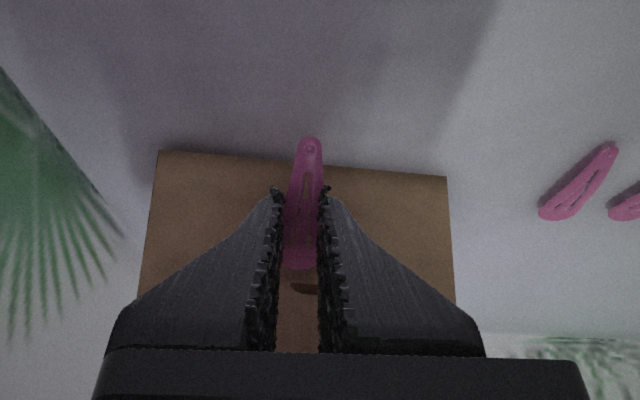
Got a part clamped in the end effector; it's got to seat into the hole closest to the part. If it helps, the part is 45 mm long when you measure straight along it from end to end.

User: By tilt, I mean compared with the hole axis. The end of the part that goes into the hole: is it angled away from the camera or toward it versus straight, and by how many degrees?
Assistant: Toward the camera, 18°
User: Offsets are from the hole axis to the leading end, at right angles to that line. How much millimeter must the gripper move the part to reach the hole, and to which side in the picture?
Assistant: 6 mm to the right
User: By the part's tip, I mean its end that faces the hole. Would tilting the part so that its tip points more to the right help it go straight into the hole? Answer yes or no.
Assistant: no
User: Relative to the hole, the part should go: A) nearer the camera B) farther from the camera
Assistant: A
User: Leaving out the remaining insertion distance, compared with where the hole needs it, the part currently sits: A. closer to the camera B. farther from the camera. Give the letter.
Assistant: B
